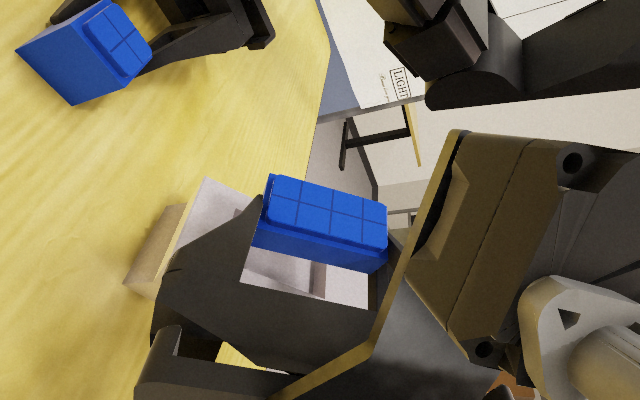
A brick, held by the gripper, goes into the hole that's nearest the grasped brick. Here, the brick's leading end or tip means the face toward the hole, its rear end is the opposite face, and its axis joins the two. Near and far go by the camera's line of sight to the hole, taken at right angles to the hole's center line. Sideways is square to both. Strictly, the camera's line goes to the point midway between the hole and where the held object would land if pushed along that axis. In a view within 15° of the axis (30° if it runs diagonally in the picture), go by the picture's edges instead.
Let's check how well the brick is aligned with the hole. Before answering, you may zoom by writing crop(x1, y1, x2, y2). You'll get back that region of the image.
crop(180, 130, 450, 400)
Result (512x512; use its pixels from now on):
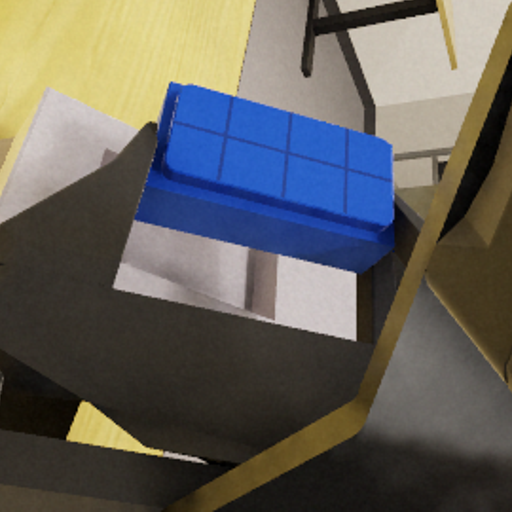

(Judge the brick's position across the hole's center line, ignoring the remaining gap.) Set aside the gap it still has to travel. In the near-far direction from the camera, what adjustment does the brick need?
Move it farther from the camera.

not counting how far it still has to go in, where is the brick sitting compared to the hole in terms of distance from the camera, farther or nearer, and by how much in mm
nearer, 4.9 mm
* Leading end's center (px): [257, 196]

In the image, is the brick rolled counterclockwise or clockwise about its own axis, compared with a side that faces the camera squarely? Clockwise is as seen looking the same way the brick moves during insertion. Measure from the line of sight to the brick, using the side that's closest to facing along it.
Counterclockwise
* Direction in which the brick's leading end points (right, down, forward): [-0.32, 0.53, 0.78]
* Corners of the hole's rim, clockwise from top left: [105, 147], [279, 226], [274, 321], [76, 245]

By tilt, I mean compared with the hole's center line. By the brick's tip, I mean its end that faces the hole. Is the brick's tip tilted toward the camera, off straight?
No.

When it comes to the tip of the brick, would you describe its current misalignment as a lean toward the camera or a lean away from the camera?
Away
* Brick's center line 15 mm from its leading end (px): [275, 170]
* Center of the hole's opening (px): [190, 234]
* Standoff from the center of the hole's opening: 0.0376 m
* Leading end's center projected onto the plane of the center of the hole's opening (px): [189, 253]
